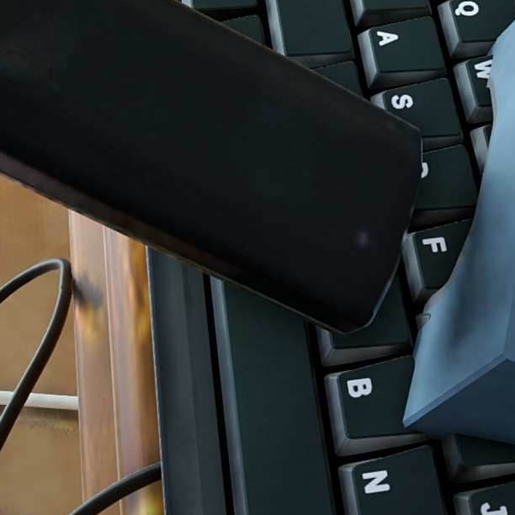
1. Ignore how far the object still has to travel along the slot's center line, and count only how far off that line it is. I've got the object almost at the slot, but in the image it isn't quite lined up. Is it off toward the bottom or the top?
bottom
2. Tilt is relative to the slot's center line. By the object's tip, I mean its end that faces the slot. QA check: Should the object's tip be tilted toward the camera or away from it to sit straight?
The tip should be tilted 3° toward the camera.
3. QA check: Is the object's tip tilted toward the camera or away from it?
The tip is tilted 3° away from the camera.
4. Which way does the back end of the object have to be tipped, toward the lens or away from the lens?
Away from the lens
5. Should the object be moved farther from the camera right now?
Yes
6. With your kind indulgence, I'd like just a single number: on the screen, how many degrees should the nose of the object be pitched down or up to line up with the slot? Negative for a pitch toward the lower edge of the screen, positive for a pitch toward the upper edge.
+2°
